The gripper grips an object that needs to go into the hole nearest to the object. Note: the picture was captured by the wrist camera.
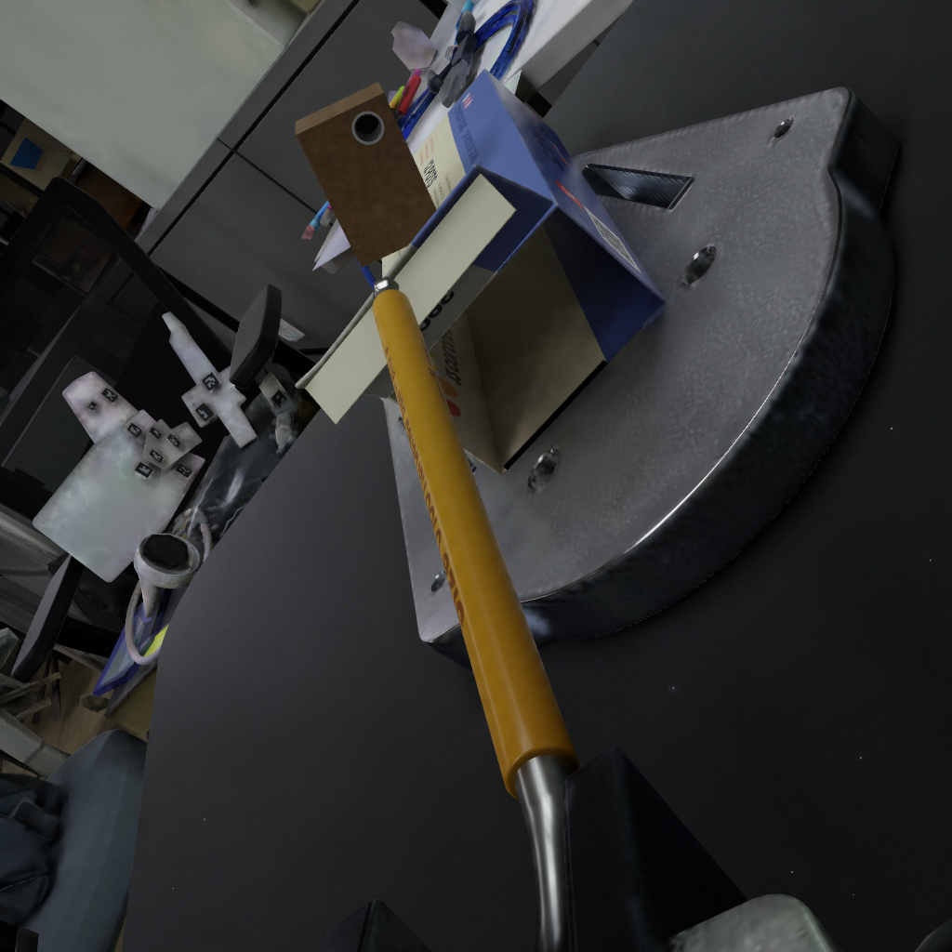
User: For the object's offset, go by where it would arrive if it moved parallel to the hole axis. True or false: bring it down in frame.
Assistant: False
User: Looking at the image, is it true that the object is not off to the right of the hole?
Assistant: Yes
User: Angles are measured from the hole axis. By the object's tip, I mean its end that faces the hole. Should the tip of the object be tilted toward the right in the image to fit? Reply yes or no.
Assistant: yes
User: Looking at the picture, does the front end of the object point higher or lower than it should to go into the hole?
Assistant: higher
